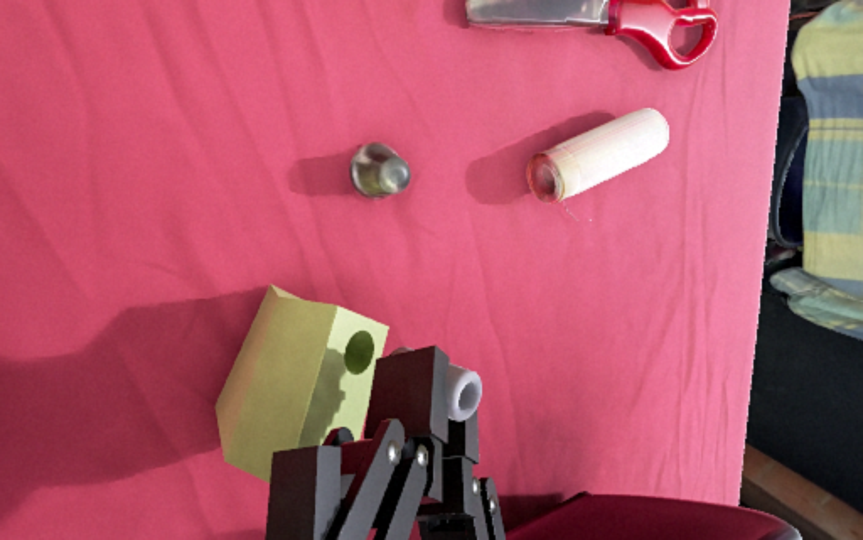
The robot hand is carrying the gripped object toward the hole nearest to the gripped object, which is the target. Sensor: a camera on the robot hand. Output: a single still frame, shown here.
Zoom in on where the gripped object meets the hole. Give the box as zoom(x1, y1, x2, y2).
zoom(320, 260, 540, 480)
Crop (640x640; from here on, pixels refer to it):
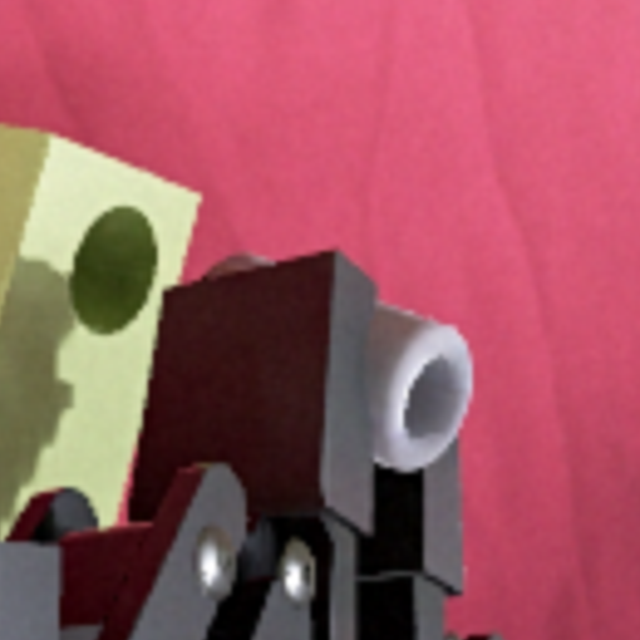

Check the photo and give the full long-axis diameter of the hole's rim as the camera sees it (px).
132 px

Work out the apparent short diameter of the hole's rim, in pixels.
84 px

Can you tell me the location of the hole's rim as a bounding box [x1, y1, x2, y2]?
[70, 205, 157, 335]

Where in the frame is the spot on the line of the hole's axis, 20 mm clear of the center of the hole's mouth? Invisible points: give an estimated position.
[274, 304]

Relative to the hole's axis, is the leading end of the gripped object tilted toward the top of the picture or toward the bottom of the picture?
up

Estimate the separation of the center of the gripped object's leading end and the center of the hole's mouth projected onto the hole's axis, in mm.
16.5 mm

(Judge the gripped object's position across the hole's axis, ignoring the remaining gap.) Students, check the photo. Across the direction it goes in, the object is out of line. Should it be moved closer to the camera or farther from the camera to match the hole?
Farther

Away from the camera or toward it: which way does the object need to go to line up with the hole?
away

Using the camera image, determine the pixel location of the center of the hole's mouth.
[115, 270]

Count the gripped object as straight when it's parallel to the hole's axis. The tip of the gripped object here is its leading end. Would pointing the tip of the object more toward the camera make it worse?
No

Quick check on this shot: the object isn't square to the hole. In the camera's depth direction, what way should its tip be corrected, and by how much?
Toward the camera, 8.1°

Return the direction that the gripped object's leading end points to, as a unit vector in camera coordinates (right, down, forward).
[-0.73, -0.14, 0.67]

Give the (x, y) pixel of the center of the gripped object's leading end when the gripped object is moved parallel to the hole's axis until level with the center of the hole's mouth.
[96, 284]
